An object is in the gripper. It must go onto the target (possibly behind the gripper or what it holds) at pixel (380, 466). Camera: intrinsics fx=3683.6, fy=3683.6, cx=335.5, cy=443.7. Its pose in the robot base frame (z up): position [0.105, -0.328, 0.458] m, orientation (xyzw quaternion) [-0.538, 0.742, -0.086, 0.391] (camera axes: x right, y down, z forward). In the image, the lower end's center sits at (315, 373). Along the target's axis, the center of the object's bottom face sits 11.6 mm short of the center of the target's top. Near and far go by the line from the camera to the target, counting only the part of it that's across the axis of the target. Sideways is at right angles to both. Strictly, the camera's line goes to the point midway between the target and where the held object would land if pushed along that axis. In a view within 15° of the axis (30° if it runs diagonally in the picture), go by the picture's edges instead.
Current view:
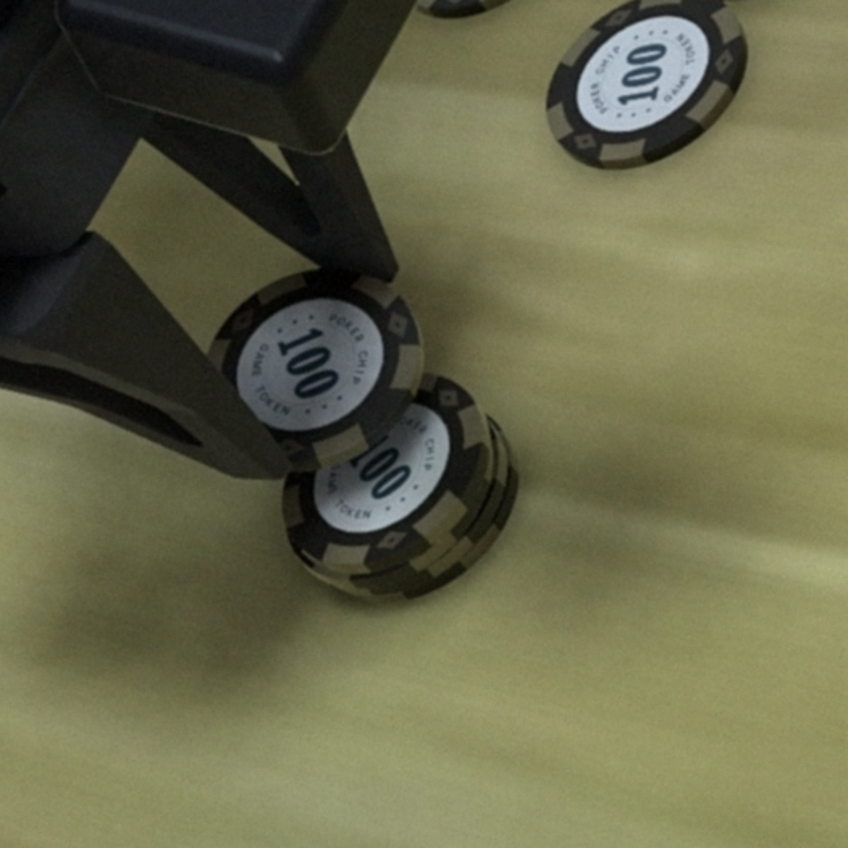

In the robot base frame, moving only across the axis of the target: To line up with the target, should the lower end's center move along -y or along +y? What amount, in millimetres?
-y, 4.6 mm
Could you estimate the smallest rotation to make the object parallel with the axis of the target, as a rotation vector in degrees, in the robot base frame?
[-11, 9, 0]
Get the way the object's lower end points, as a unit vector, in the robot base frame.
[0.15, 0.19, -0.97]
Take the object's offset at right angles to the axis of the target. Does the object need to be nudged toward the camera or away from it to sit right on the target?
Toward it
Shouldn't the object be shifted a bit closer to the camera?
Yes
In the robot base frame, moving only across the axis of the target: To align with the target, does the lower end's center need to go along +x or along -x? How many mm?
-x, 16.3 mm
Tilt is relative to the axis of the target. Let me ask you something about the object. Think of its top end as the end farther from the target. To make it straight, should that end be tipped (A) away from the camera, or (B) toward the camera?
A
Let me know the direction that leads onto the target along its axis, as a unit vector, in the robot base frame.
[0.00, 0.00, -1.00]
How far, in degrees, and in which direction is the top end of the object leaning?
7° to the right
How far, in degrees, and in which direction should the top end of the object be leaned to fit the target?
7° to the left
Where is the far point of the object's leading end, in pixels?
(257, 303)
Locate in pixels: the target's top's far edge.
(329, 407)
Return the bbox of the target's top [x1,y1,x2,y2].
[281, 371, 481, 564]
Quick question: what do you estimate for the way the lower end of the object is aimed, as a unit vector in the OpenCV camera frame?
[0.30, 0.50, 0.81]
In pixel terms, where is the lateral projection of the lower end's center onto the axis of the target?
(348, 430)
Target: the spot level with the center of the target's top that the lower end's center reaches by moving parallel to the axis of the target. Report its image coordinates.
(347, 410)
